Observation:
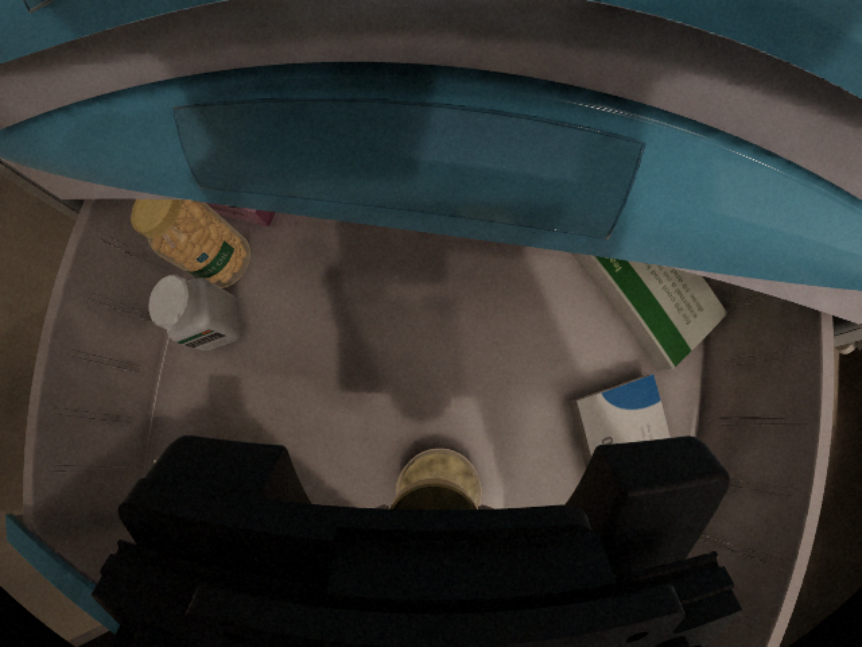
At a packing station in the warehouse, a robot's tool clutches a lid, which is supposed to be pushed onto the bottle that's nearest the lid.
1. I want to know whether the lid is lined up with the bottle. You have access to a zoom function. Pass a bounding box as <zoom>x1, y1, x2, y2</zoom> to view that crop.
<zoom>340, 430, 500, 590</zoom>
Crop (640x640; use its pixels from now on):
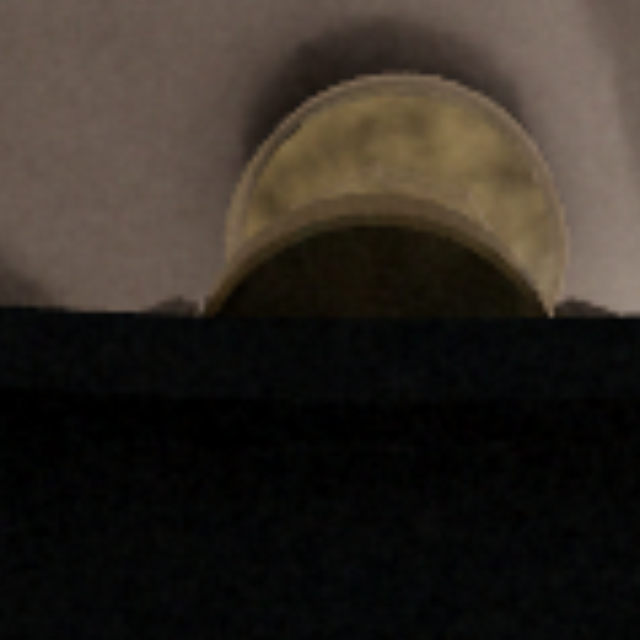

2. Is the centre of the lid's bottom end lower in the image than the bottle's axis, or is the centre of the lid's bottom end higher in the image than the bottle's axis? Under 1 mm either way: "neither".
neither

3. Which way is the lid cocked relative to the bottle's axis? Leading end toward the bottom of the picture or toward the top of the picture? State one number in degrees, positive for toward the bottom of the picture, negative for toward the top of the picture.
-3

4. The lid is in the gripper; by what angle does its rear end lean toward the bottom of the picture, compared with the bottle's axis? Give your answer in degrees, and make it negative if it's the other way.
3
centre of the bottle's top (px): (388,291)
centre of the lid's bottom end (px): (373,361)
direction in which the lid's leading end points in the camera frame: [-0.01, 0.16, 0.99]

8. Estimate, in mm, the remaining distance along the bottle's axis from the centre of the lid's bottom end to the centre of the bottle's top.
Unclear when looking along the axis: roughly 27 to 49 mm. A look from the side would help.
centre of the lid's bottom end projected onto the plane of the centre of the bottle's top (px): (387,287)
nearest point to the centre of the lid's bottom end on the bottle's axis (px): (374,365)
